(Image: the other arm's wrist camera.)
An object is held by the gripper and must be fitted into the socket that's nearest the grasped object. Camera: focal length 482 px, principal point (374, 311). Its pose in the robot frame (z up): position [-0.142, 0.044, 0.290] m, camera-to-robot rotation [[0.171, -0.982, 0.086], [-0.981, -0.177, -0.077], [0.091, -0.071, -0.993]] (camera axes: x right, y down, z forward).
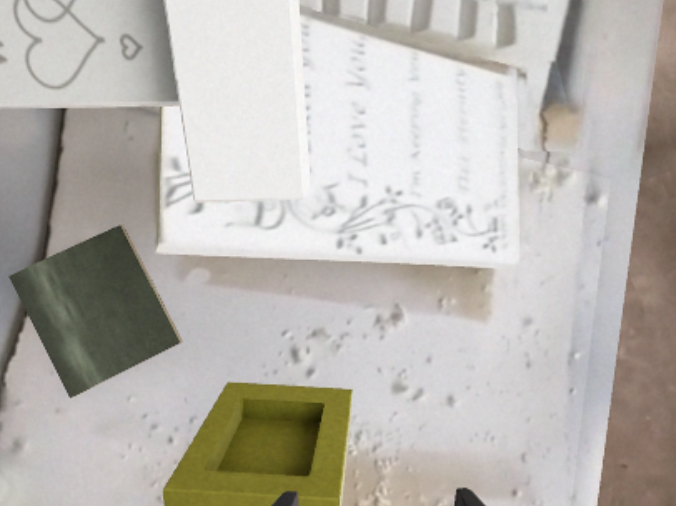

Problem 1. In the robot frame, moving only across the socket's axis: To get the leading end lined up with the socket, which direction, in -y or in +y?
-y
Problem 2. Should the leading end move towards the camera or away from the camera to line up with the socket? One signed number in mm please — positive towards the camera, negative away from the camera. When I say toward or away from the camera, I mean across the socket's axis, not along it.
3
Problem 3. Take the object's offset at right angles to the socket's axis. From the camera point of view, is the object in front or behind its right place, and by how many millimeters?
Behind, 3 mm
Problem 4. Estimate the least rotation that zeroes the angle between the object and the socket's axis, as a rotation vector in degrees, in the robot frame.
[2, -1, -4]
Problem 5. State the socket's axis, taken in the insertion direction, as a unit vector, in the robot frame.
[-0.89, -0.14, -0.43]
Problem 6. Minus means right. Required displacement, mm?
-2 mm
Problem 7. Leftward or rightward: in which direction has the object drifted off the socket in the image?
Leftward
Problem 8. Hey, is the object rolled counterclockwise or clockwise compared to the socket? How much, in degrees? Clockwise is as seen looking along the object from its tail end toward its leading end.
6° counterclockwise
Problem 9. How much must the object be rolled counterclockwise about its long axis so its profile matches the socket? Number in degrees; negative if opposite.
-6
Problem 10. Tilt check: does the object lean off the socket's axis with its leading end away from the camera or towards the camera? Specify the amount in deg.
1° towards
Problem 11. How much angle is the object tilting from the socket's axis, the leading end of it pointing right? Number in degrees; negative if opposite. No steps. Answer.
4
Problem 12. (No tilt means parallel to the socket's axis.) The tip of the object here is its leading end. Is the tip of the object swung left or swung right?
It's swung right.
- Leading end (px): (259, 192)
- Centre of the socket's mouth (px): (271, 432)
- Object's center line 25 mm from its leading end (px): (252, 118)
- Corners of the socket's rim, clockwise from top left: (240, 398), (324, 403), (309, 476), (203, 470)
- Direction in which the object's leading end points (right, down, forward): [0.02, 0.93, 0.36]
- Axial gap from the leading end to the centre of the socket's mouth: 103 mm
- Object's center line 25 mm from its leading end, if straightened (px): (257, 118)
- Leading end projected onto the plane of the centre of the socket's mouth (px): (266, 429)
